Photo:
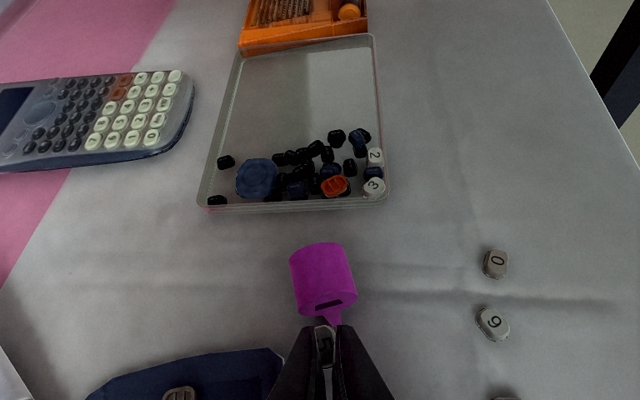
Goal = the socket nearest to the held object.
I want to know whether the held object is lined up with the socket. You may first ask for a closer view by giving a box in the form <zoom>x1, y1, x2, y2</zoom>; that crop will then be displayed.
<zoom>240, 270, 360, 390</zoom>
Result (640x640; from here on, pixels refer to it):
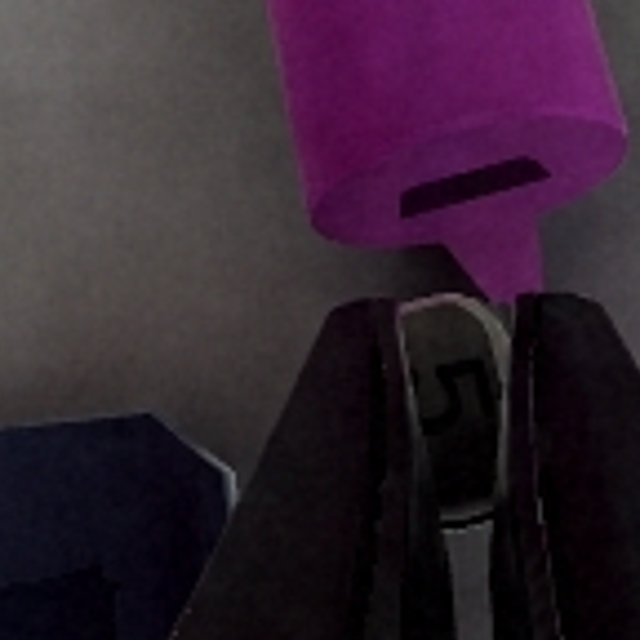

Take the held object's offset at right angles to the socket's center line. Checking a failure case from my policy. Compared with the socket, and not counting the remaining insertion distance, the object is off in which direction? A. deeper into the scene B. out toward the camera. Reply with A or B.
B
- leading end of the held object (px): x=423, y=293
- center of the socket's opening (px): x=471, y=185
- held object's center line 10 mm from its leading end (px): x=467, y=488
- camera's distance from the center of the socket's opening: 11.2 cm
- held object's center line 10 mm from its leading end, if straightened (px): x=467, y=487
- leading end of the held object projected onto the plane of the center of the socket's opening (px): x=399, y=183
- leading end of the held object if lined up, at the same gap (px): x=497, y=292
